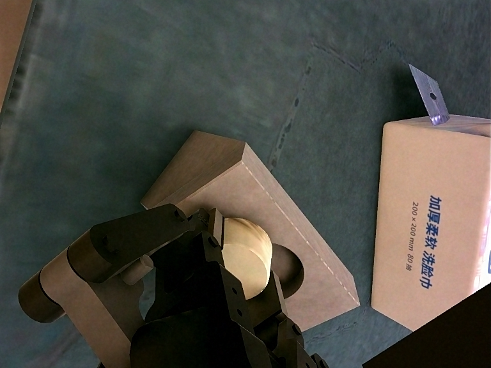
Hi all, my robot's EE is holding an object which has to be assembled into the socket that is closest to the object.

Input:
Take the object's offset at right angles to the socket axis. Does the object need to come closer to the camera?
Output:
No.
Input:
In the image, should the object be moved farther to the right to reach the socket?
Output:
Yes
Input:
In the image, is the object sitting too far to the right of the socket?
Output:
No
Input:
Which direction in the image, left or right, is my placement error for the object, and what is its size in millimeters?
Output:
Left, 17.8 mm
